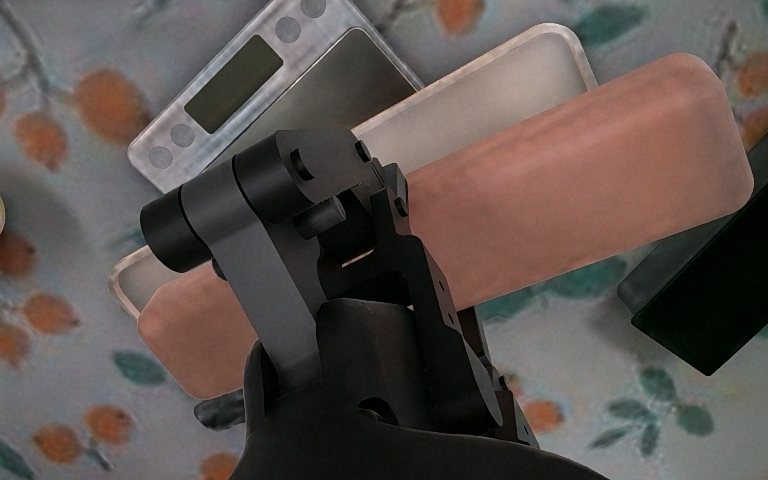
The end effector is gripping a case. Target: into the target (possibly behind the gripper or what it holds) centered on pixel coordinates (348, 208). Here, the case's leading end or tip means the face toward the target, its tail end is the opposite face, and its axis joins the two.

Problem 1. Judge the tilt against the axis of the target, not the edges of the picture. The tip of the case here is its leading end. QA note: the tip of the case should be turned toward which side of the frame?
Left
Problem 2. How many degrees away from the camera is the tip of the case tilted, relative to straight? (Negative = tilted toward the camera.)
-5°
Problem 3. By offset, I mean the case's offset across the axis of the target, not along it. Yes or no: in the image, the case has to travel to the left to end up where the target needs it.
Yes
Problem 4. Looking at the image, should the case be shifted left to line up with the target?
Yes
